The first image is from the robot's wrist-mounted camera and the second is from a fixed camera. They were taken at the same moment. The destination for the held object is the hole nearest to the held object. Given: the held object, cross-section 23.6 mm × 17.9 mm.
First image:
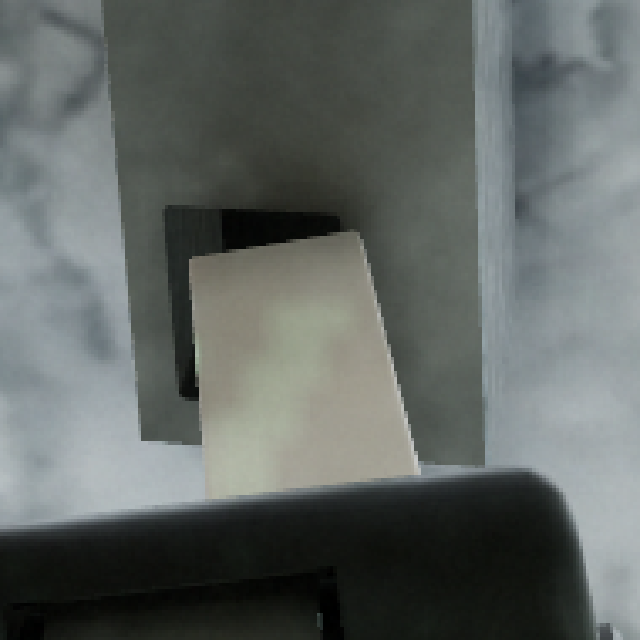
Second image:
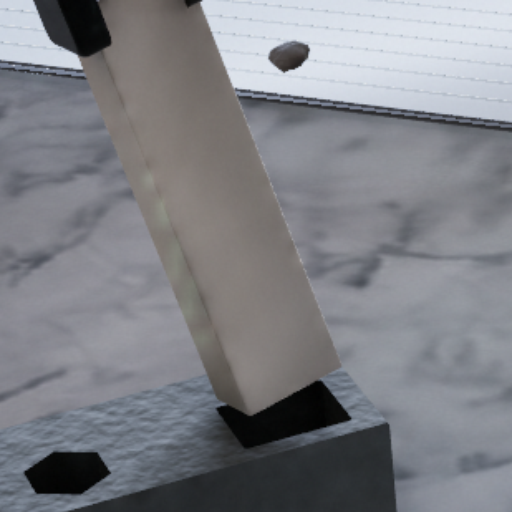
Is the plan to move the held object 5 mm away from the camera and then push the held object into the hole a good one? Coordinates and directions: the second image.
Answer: Not yet. That move goes the wrong way. Swing the held object's tail end 15 deg right and 10 deg toward the camera, pivoting on its leading end. Roll it 7 deg clockwise, as seen from its tail end. Move the held object 5 mm toward the camera. Then push it straight in.
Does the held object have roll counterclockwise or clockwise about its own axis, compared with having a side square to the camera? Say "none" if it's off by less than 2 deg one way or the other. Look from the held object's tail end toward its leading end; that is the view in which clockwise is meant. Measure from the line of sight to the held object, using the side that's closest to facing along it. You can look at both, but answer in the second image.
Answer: Counterclockwise
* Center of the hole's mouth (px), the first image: (257,309)
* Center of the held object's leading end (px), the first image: (291,347)
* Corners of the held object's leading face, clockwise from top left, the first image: (187,255), (358,227), (394,437), (226,463)
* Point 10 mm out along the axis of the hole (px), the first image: (240,362)
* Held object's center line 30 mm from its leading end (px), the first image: (312,471)
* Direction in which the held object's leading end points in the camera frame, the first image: [0.04, -0.21, 0.98]
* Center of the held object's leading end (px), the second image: (280,384)
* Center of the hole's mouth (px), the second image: (283,413)
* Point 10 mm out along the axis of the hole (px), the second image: (279,373)
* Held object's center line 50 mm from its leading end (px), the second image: (196,175)
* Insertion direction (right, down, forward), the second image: [0.07, 0.86, 0.50]
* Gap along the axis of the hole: 5 mm
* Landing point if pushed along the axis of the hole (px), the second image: (281,402)
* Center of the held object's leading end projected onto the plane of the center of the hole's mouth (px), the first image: (298,322)
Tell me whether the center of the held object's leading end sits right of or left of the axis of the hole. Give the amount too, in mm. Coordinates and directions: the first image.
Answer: Right, 5 mm
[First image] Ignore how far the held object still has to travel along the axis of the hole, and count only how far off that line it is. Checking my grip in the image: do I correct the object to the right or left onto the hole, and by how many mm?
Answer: Left, 5 mm
